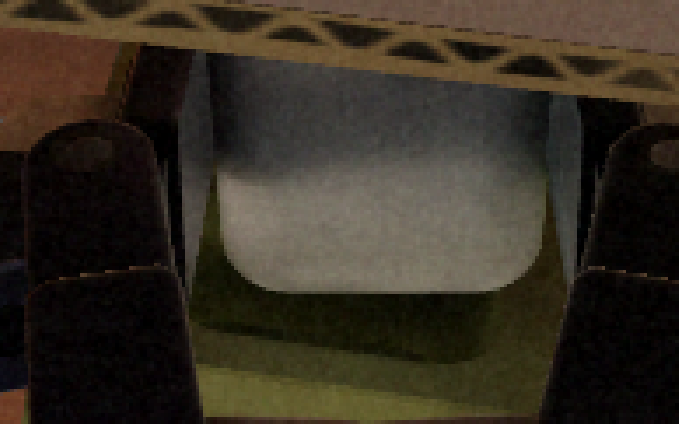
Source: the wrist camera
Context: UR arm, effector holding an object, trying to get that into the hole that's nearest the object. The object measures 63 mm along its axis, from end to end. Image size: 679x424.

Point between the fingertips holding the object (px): [383, 23]
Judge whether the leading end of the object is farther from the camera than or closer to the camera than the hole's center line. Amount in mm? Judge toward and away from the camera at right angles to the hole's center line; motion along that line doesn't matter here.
Farther, 2 mm
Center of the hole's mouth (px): [334, 272]
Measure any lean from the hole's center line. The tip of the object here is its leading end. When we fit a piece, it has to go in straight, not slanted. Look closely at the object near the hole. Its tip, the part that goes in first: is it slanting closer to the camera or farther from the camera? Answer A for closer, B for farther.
B
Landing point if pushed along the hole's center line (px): [371, 268]
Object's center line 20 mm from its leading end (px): [382, 103]
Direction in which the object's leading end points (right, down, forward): [0.00, 0.81, 0.58]
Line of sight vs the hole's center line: 51.6°
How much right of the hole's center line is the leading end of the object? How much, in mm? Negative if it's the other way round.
+4
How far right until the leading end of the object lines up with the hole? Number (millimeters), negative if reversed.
-4
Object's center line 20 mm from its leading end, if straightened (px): [414, 80]
